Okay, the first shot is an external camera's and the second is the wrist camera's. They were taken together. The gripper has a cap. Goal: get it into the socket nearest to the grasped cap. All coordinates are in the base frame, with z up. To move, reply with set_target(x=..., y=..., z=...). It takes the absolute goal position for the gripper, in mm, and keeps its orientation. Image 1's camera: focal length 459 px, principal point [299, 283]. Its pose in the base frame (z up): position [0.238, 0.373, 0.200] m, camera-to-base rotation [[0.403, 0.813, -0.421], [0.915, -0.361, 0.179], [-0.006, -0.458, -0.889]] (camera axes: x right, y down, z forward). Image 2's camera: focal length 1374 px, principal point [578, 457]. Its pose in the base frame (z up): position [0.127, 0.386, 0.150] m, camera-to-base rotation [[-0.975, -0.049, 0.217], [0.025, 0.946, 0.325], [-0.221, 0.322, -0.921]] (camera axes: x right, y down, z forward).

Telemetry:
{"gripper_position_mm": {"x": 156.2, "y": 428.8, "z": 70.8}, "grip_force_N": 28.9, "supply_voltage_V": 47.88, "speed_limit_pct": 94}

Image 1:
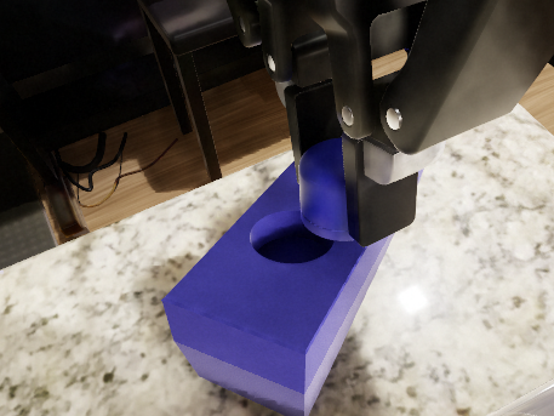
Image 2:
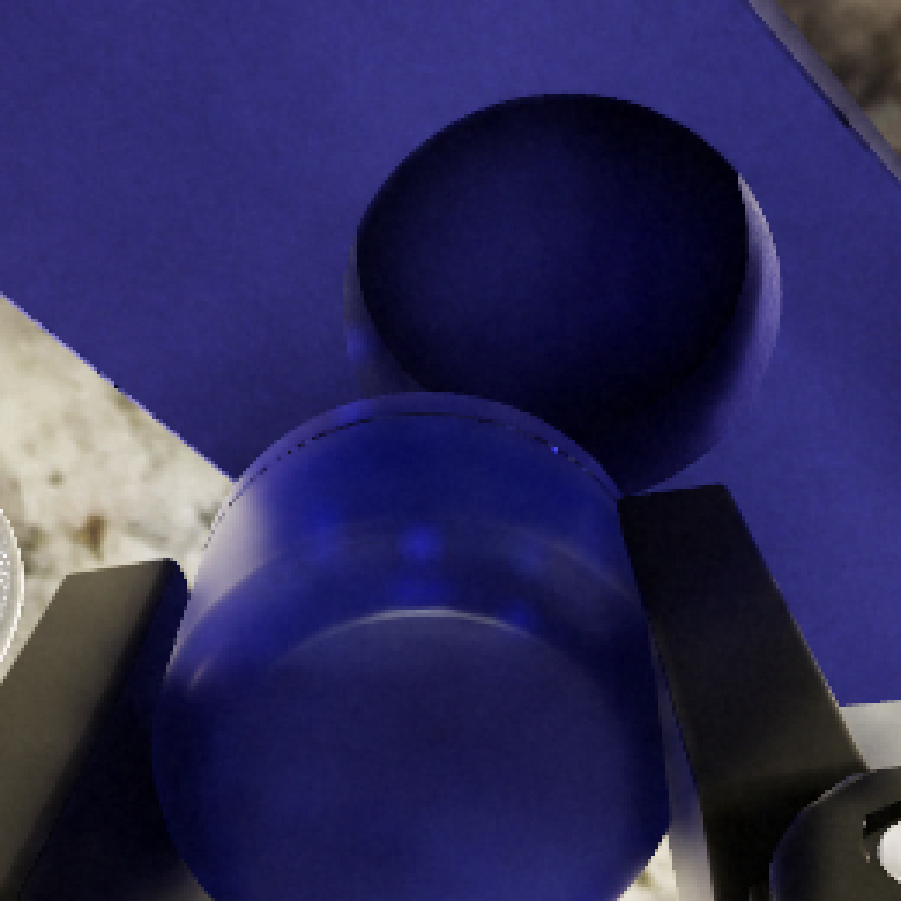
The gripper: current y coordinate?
428.8 mm

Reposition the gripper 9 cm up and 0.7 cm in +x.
set_target(x=163.2, y=428.8, z=160.8)
